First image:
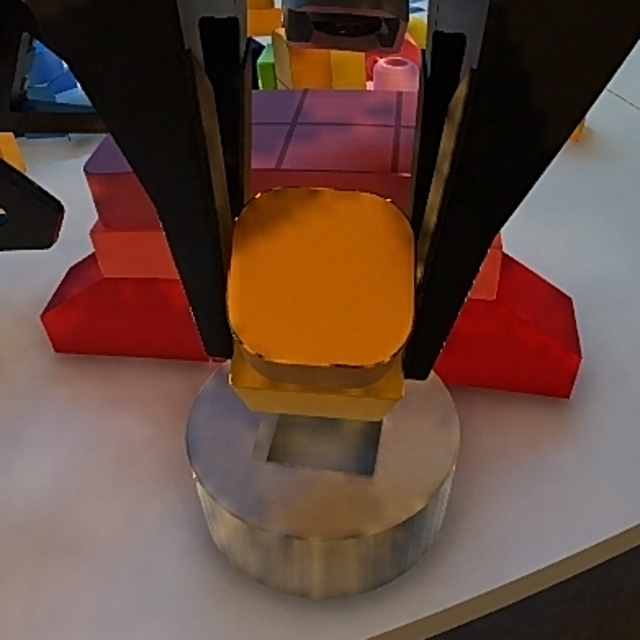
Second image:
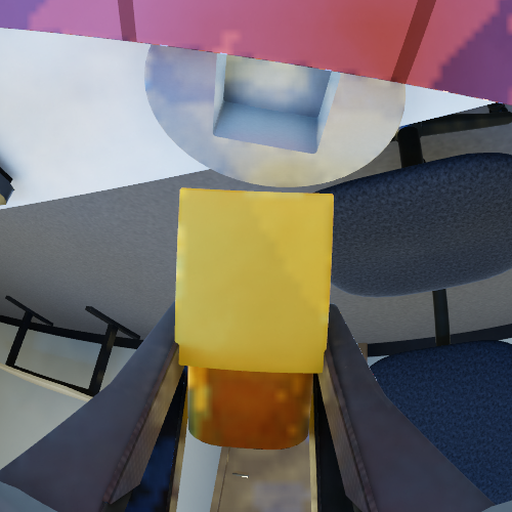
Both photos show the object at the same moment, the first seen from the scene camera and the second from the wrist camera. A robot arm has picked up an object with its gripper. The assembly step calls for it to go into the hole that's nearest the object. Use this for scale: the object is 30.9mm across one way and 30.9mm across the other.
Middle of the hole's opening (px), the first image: (322, 420)
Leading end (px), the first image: (319, 350)
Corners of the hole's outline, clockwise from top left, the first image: (276, 371), (388, 384), (373, 476), (249, 459)
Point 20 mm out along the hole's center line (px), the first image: (319, 366)
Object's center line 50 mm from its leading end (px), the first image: (322, 287)
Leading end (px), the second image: (259, 193)
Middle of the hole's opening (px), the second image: (271, 106)
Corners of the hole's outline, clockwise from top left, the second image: (217, 49), (341, 72), (315, 154), (212, 135)
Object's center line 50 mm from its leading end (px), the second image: (250, 393)
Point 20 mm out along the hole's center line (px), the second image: (261, 162)
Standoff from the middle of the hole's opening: 27.6 mm
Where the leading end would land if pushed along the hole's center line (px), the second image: (272, 113)
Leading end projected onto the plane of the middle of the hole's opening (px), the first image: (323, 427)

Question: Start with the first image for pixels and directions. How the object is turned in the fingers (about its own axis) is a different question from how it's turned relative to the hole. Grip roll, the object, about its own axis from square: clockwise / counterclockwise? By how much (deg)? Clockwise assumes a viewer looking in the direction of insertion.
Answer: Counterclockwise, 1.7°

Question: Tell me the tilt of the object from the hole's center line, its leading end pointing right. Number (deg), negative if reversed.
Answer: -1.1

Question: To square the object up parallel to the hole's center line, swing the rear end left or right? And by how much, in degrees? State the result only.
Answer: Left, 1.1°

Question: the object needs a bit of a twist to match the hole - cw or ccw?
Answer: cw

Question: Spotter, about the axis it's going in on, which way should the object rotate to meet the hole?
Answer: Clockwise

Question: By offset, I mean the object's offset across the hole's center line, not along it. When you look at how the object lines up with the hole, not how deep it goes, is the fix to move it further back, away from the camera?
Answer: Yes

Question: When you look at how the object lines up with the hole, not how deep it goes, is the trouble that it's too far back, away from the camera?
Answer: No

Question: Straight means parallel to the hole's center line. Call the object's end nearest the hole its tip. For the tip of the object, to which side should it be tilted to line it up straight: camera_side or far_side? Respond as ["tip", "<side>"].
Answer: ["tip", "camera_side"]

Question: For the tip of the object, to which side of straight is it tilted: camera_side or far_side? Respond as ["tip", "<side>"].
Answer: ["tip", "far_side"]

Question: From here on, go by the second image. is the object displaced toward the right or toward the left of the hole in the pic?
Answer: toward the right

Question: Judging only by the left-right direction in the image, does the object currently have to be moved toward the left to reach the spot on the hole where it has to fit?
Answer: Yes
